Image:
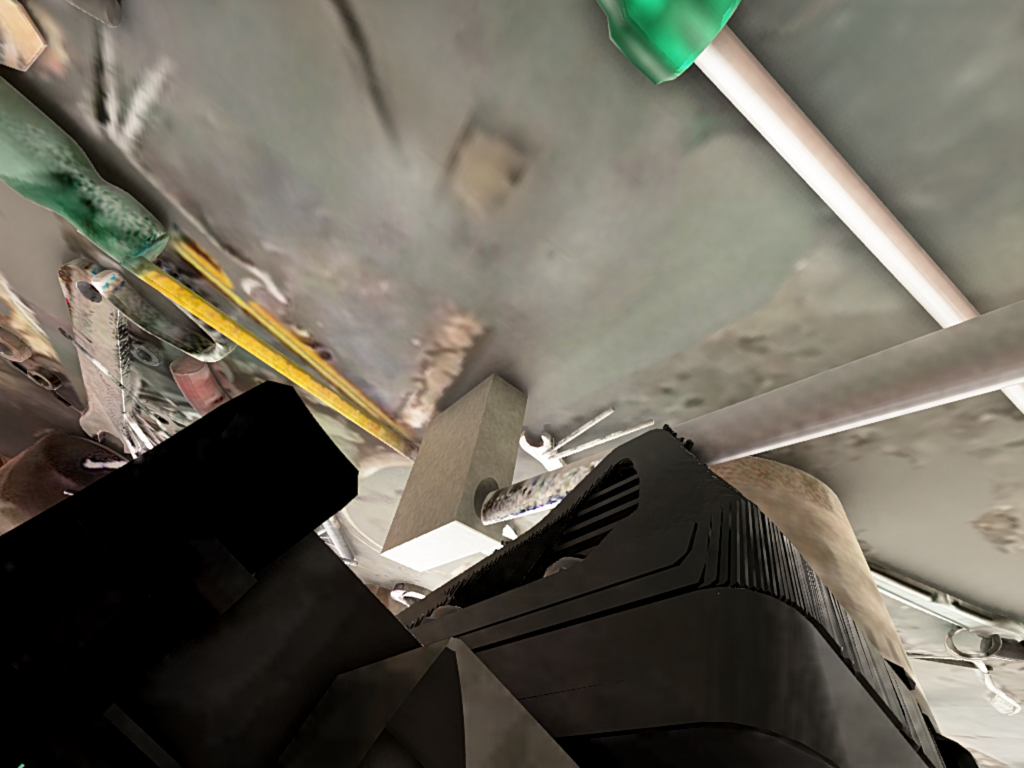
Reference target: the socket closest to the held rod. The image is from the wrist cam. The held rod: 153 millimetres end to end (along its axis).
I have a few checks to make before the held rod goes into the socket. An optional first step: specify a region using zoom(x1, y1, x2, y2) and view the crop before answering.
zoom(430, 430, 590, 590)
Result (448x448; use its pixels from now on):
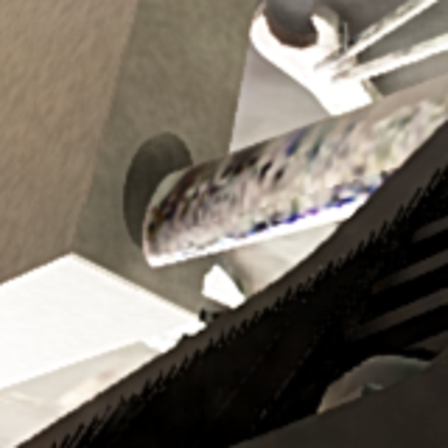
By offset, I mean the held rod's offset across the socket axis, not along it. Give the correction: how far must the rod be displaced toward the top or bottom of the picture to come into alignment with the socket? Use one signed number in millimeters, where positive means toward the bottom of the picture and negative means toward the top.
-3.7 mm
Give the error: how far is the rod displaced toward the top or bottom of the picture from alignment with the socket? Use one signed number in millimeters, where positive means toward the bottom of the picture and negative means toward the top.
+3.7 mm
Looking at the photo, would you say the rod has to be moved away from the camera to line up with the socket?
Yes
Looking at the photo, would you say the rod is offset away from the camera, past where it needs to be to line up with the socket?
No
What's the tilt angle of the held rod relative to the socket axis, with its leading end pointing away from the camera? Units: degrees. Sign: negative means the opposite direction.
6
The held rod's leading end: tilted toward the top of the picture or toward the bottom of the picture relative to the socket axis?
Up
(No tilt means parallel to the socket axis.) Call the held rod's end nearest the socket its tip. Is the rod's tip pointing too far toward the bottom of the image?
No
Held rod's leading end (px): [163, 219]
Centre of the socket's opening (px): [160, 190]
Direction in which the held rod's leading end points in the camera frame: [-0.58, 0.38, 0.72]
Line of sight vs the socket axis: 41°
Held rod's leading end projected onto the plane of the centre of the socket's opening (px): [157, 221]
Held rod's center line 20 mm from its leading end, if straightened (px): [261, 176]
